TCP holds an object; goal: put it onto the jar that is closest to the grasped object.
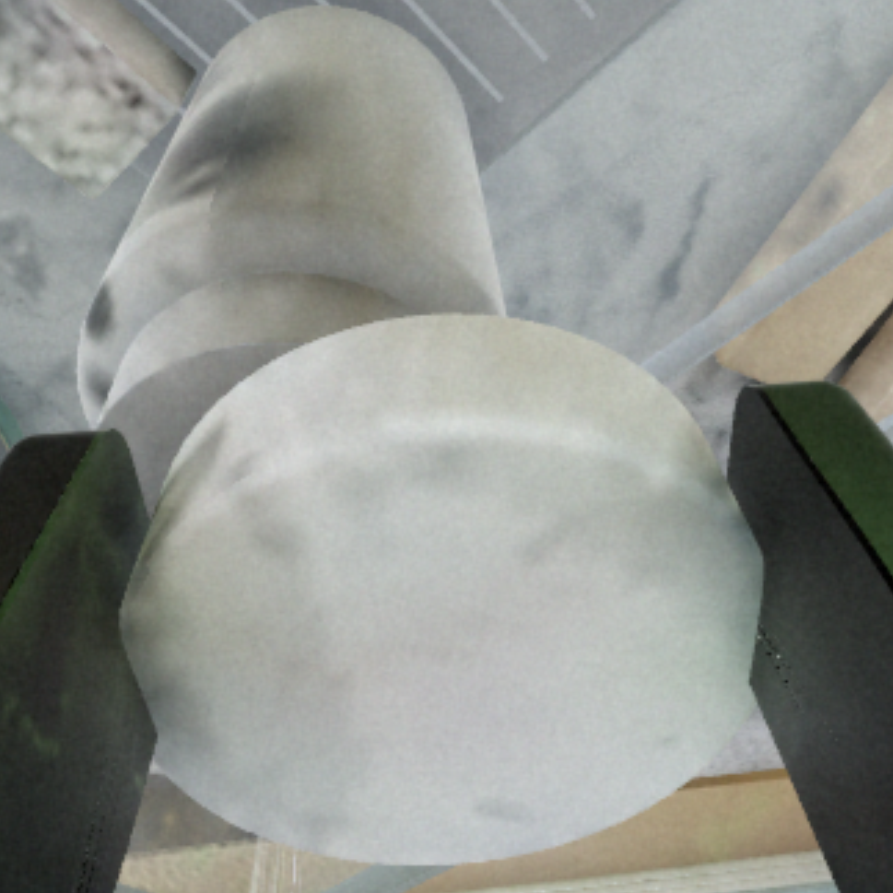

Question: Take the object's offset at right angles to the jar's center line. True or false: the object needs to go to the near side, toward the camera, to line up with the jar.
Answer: False
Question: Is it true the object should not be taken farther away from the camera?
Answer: No
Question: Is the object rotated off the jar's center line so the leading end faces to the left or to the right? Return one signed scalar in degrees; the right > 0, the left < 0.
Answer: 1
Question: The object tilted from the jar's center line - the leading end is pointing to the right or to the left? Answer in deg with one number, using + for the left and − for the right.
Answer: -1
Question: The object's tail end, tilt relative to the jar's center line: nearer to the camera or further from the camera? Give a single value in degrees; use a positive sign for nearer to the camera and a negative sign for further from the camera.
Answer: 4
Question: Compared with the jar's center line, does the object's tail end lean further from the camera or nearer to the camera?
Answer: nearer
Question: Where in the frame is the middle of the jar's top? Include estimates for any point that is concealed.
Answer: x=290, y=503
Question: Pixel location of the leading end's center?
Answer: x=445, y=555
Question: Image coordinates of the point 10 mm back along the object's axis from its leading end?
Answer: x=451, y=650
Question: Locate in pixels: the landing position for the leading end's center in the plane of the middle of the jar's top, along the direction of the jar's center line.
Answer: x=436, y=428
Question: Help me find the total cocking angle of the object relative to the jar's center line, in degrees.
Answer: 5°
